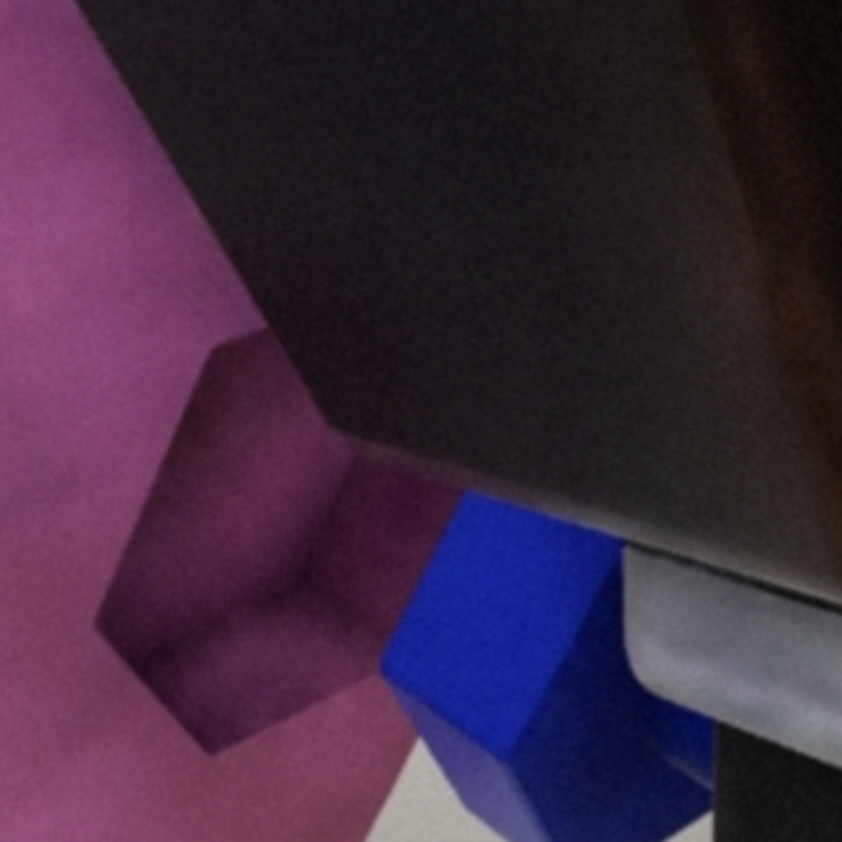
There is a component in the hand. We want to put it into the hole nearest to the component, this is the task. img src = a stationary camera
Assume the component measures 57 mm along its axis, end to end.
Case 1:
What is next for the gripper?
Shift the component 11.4 mm down in the image and 3.4 mm farther from the camera. Then guide it straight in.
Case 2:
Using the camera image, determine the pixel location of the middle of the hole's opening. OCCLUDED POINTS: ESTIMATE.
(319, 524)
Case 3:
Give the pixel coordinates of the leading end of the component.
(608, 544)
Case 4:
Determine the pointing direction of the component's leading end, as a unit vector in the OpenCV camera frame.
[-0.60, -0.50, 0.62]
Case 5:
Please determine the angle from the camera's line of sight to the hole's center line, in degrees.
52
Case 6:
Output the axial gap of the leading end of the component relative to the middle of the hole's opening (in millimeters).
28.1
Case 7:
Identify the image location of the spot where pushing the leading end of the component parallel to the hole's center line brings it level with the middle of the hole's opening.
(367, 405)
